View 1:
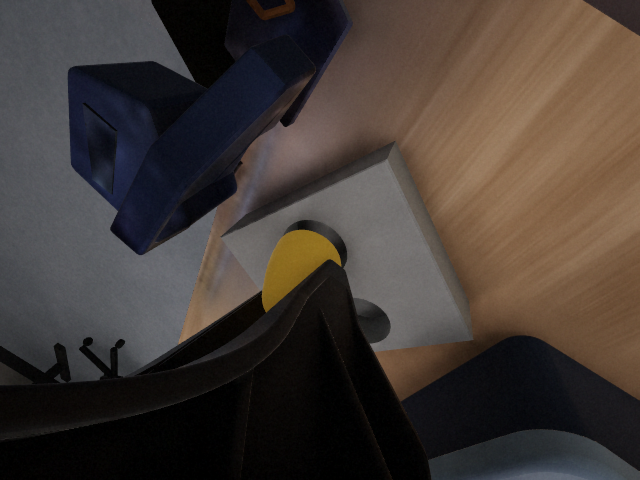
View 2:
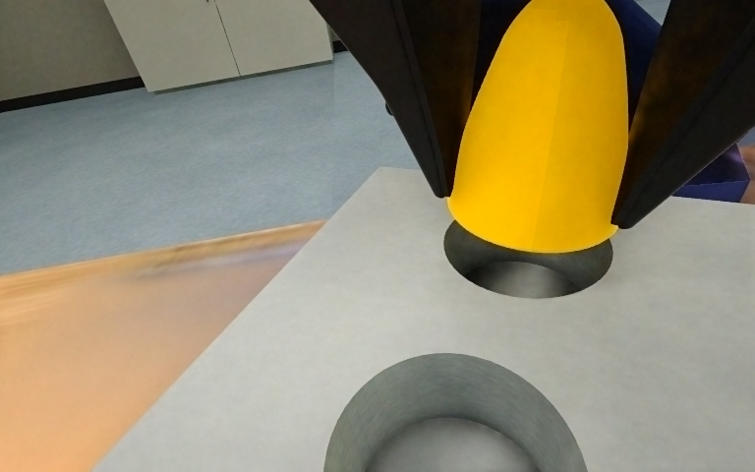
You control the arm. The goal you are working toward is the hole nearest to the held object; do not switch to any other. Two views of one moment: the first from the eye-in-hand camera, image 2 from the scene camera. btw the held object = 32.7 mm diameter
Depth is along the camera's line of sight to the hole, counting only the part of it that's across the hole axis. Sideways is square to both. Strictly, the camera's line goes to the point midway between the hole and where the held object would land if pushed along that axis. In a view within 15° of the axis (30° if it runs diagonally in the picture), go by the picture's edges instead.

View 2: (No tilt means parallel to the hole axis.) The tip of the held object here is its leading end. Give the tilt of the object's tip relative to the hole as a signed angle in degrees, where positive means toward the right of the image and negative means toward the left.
-4°
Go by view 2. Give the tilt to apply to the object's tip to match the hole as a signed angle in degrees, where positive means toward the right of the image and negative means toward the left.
+4°
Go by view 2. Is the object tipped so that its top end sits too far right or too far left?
right
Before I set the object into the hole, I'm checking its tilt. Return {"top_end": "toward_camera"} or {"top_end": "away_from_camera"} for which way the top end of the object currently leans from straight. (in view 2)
{"top_end": "away_from_camera"}
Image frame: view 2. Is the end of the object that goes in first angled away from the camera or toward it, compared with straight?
toward
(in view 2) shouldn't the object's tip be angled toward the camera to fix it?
no
